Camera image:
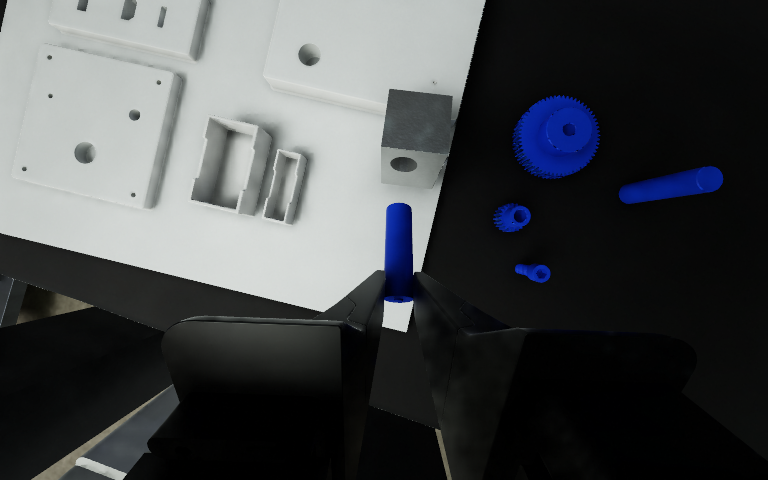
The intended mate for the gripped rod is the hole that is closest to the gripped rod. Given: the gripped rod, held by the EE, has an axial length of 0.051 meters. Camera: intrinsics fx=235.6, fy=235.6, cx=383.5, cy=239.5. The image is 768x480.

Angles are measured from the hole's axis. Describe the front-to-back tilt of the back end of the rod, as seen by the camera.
Leaning toward the camera
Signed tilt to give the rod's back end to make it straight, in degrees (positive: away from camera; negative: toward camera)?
+13°
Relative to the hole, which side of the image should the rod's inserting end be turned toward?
Right
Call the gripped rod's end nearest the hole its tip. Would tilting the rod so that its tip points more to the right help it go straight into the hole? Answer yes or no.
yes
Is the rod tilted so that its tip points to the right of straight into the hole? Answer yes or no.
no
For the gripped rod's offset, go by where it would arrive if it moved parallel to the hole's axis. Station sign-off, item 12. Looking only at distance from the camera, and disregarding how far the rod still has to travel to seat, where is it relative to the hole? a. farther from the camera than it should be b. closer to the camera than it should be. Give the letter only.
b
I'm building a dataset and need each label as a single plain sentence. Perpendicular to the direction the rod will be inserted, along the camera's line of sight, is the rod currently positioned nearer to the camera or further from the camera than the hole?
It is positioned nearer to the camera.
